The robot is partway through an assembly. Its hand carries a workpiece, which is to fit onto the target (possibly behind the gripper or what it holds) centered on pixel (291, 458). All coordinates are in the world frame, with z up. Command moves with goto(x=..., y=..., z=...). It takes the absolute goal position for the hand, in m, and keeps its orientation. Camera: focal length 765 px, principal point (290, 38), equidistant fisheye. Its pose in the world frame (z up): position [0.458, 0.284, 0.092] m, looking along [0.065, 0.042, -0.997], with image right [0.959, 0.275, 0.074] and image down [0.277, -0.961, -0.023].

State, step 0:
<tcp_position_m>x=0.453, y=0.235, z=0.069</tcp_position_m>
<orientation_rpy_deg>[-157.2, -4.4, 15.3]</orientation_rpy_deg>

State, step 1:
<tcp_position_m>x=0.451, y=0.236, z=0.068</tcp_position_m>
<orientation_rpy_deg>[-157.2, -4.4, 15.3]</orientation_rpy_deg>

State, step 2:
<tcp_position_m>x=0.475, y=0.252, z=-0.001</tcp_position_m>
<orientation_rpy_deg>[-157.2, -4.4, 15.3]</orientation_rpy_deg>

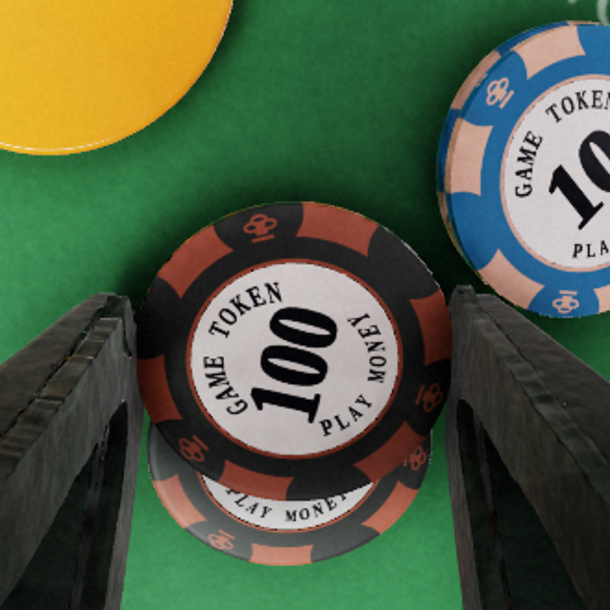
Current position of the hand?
x=0.475, y=0.252, z=-0.001
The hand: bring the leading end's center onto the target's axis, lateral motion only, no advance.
goto(x=0.480, y=0.235, z=-0.001)
